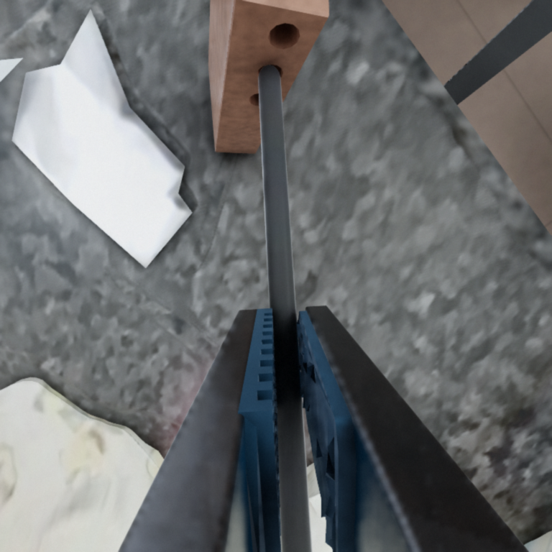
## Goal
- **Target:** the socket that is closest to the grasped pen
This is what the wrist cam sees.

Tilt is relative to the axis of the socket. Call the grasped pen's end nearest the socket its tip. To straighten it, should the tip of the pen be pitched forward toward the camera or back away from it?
The tip should be pitched forward toward the camera.
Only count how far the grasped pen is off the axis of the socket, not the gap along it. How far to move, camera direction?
2.9 mm away from the camera.
